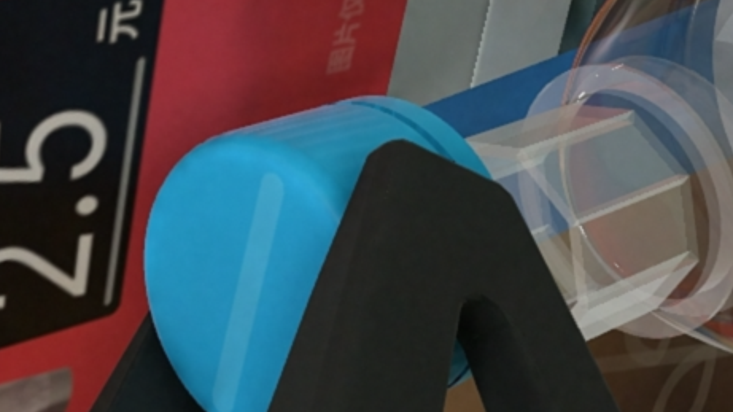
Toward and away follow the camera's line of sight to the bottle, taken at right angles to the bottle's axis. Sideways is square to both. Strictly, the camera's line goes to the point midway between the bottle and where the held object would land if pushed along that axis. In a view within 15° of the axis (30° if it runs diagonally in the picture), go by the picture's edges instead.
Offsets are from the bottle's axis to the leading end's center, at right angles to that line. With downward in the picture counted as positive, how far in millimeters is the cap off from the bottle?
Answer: -4.4 mm
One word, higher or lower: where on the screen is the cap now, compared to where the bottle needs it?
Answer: higher
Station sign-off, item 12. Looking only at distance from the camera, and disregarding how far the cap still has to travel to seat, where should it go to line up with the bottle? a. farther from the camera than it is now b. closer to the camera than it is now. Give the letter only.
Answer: a
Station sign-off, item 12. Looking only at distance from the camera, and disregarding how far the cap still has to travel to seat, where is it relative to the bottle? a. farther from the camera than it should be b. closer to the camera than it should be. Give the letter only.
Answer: b
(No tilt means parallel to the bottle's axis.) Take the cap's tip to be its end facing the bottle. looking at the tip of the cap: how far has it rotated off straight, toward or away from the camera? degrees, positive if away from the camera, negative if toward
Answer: +13.0°
